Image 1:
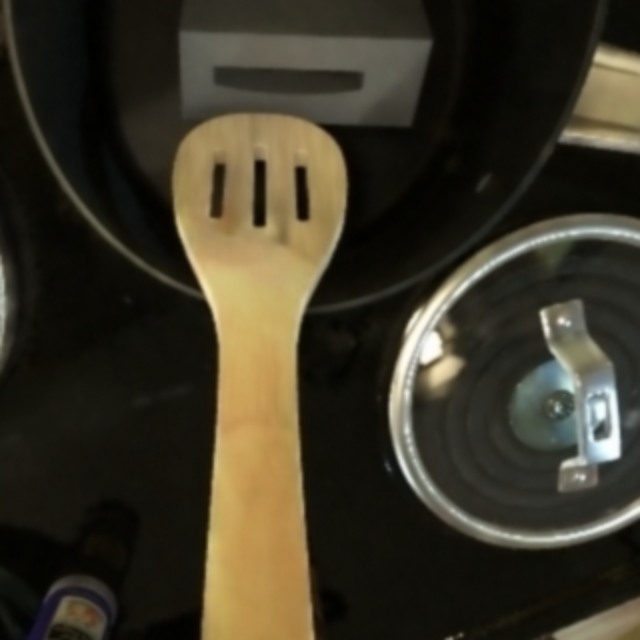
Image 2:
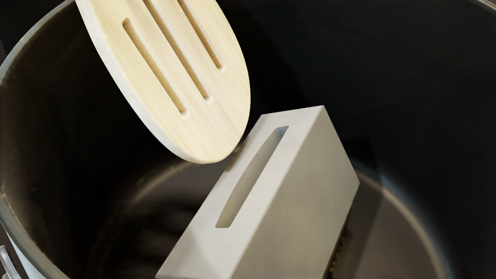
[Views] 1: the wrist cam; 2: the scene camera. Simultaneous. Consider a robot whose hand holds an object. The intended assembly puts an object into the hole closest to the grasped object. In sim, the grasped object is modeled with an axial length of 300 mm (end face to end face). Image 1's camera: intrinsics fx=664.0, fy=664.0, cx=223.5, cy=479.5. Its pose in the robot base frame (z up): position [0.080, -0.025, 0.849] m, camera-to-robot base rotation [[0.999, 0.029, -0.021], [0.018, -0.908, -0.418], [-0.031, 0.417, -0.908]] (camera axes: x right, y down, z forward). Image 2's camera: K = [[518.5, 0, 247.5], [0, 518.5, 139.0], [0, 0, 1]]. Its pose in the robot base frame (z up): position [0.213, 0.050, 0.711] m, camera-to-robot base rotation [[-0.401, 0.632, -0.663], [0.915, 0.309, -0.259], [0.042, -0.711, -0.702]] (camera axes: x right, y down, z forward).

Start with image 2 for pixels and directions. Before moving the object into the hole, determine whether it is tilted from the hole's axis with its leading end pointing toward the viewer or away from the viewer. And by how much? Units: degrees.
0°

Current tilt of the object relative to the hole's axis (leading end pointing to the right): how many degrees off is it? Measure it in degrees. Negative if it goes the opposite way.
0

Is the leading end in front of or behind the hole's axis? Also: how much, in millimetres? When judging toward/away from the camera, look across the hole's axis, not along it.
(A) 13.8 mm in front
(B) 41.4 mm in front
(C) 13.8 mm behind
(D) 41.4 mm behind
C

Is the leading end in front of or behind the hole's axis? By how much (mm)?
Behind, 13.8 mm
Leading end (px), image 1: [261, 119]
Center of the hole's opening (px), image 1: [287, 81]
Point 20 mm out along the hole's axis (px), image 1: [288, 110]
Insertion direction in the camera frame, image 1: [0.04, -0.83, 0.56]
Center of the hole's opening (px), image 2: [252, 172]
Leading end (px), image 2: [232, 145]
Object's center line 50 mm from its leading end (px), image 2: [166, 33]
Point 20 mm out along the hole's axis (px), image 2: [227, 130]
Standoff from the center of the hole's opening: 6.6 mm
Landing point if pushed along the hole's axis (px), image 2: [240, 158]
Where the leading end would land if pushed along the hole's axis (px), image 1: [261, 110]
